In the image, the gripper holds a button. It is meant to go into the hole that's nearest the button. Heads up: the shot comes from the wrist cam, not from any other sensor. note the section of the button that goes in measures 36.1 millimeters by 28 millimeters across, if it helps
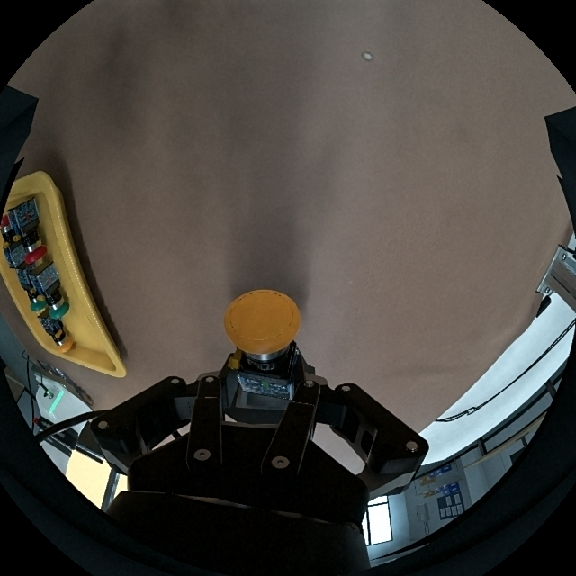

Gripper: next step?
Tilt the button's rear end 8.3 degrees away from the camera, pivoting on its leading end. Twist it 8.8 degrees counterclockwise, as seen from its rear end. Shift the button 3.0 mm left. Then slide it straight in.
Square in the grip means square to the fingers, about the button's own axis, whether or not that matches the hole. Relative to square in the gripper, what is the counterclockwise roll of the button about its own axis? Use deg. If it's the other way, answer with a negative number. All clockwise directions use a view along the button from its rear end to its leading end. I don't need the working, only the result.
-9.8
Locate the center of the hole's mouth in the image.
(268, 388)
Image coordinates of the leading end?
(271, 379)
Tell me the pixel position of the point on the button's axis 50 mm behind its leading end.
(265, 343)
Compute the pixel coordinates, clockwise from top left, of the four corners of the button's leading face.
(253, 360), (298, 367), (291, 400), (243, 391)
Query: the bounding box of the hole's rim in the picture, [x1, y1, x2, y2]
[239, 370, 295, 407]
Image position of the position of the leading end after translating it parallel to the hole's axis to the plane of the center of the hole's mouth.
(272, 386)
